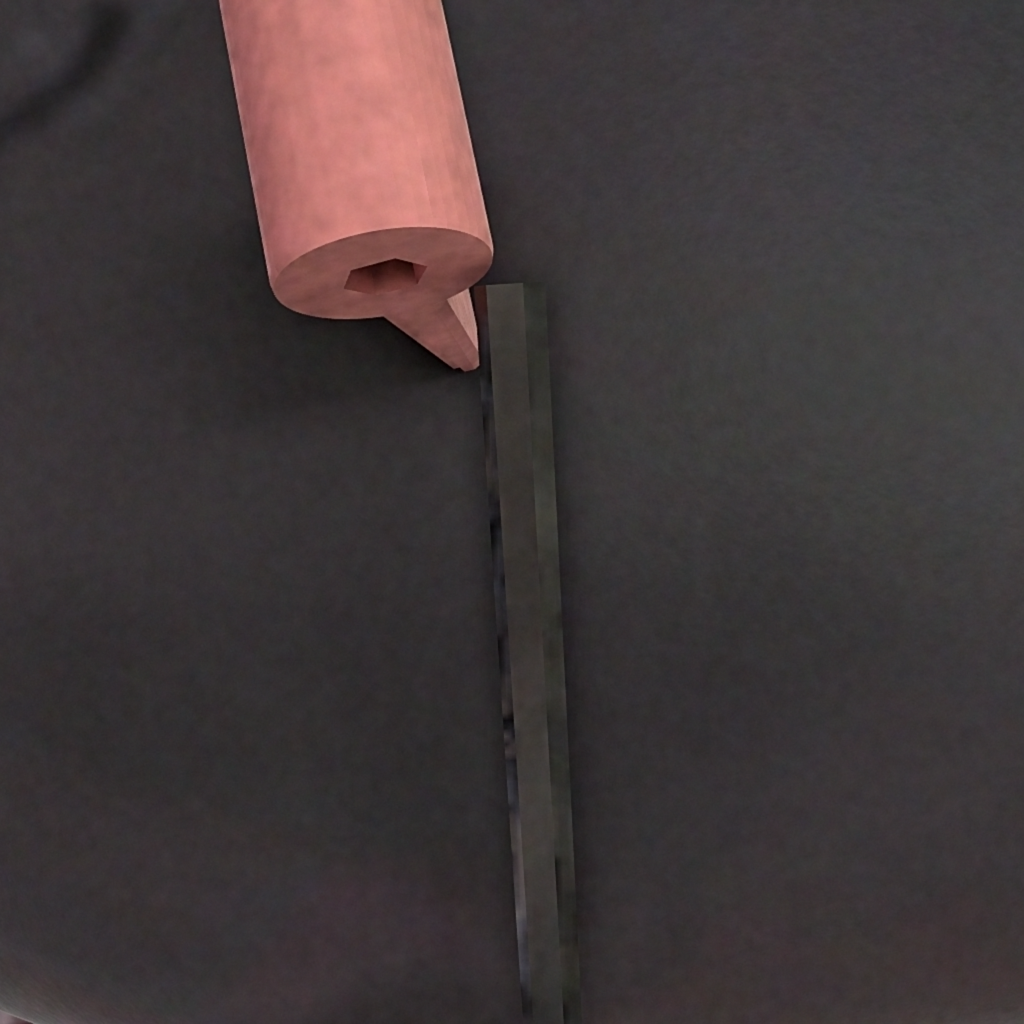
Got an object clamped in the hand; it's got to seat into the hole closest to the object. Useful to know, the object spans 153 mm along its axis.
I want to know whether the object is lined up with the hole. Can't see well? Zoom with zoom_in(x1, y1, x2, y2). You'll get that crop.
zoom_in(220, 40, 800, 620)
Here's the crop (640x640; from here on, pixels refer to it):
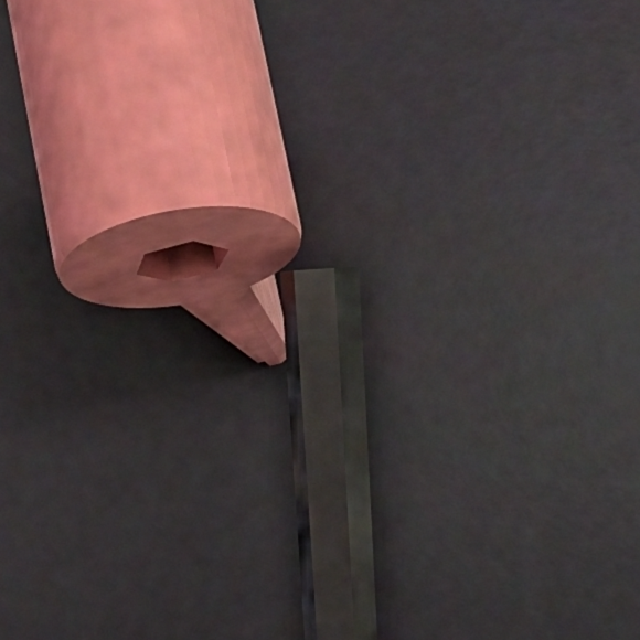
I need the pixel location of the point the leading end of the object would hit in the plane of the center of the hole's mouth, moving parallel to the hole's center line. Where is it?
(314, 245)
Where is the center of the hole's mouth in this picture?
(182, 262)
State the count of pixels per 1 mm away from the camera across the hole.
5.8
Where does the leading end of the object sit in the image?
(319, 269)
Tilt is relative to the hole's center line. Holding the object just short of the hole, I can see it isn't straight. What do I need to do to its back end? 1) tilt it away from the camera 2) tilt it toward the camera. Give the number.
2
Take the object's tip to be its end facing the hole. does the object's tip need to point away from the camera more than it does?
yes
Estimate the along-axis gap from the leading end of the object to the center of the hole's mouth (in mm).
1.8 mm
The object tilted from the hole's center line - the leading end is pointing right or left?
right
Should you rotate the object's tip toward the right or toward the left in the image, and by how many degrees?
Toward the left, 8°
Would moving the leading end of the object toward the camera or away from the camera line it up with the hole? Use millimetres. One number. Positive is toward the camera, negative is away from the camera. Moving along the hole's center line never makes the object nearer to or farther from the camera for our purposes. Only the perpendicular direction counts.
1.6
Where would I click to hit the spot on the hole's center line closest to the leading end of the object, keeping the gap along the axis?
(187, 286)
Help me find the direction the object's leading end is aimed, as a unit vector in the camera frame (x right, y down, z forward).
[-0.06, -0.97, -0.23]
